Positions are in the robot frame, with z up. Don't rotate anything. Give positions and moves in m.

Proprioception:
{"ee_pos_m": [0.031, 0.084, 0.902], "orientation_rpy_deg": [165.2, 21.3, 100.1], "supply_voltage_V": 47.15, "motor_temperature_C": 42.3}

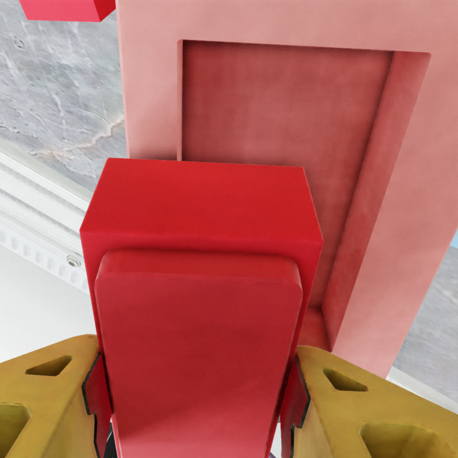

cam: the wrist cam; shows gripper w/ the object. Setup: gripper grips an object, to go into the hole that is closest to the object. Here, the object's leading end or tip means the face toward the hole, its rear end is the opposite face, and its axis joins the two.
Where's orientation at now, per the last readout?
[165.2, 21.3, 100.1]
